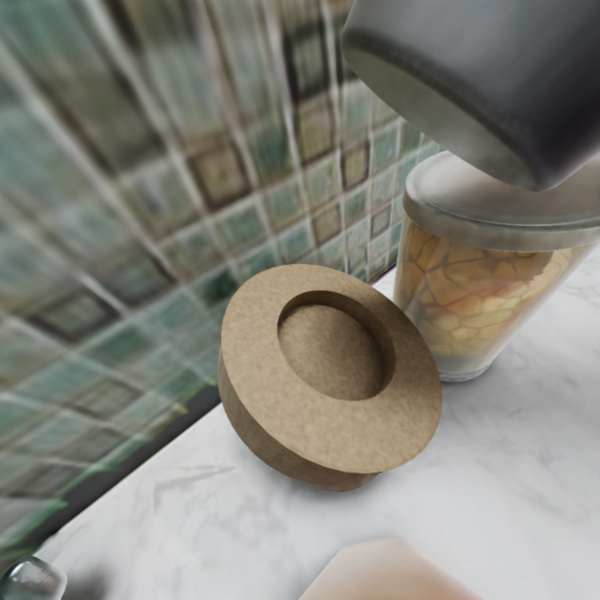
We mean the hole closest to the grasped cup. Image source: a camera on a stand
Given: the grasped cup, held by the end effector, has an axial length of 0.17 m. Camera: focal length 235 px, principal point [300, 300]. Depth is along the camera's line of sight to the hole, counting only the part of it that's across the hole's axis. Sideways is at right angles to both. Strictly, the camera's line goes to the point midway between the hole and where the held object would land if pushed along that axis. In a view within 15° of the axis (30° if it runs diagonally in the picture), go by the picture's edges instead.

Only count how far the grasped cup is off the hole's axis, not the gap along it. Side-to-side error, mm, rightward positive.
-12.8 mm
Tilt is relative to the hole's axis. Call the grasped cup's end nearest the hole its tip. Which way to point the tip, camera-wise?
Away from the camera.
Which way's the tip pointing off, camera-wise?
Toward the camera.
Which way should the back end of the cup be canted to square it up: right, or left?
It should be canted left.
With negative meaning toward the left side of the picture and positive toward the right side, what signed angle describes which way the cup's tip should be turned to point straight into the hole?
+8°
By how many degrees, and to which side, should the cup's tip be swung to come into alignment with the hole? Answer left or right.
8 degrees, right
